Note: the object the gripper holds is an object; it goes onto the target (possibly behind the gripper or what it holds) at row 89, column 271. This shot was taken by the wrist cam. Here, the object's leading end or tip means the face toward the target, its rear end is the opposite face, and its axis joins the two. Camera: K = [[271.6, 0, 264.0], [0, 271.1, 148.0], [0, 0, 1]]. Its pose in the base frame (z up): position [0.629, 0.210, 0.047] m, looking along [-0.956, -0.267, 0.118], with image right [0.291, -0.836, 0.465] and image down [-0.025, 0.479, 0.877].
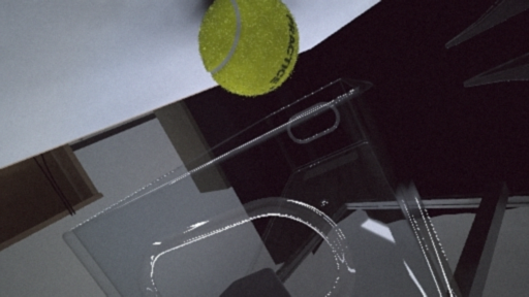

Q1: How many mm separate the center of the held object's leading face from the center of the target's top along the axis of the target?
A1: 16.5 mm
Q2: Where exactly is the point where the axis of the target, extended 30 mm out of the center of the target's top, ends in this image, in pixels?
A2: (291, 128)
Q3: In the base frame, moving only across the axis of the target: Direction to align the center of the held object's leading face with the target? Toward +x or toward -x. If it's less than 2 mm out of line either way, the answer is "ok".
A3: -x
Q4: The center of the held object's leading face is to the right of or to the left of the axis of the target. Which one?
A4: left
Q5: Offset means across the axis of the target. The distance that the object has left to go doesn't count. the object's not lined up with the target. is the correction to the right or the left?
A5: to the right
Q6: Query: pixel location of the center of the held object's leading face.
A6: (278, 113)
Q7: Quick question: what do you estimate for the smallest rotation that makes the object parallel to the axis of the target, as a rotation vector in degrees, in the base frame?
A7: [0, 0, 0]
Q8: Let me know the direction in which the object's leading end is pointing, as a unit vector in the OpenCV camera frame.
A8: [-0.46, -0.88, -0.11]
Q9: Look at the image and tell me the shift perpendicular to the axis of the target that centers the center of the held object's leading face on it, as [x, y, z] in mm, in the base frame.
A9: [-3.6, -5.1, 0.0]
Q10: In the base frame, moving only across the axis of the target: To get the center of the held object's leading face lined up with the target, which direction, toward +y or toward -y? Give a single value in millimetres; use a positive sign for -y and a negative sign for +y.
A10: 5.1
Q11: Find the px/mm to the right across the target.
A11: 1.5
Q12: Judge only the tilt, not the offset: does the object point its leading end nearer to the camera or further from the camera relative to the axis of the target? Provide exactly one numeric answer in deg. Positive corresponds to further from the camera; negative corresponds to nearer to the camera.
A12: 0
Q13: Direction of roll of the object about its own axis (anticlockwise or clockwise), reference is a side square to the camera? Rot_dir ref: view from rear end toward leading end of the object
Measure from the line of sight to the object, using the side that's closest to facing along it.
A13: anticlockwise
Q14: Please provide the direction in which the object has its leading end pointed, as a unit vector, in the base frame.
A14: [-0.01, -0.01, -1.00]
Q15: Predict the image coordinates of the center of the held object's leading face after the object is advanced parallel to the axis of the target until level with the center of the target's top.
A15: (266, 91)
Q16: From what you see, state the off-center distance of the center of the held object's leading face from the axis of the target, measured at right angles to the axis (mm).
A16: 6.2 mm
